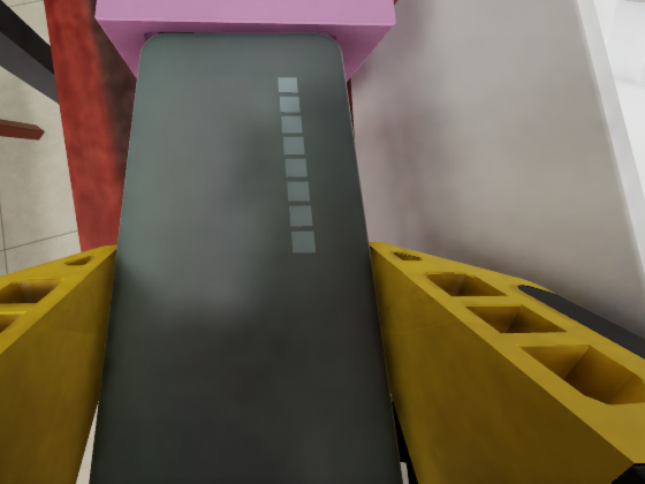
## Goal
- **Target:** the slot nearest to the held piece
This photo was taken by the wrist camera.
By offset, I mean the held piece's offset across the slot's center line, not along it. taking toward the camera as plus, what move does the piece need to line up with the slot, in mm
-3.2 mm
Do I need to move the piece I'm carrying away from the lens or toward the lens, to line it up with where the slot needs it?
I need to move it away from the lens.
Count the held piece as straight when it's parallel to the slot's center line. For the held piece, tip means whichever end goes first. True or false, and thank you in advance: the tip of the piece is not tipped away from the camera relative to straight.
False
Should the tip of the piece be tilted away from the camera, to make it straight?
No
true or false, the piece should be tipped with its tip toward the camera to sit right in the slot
true
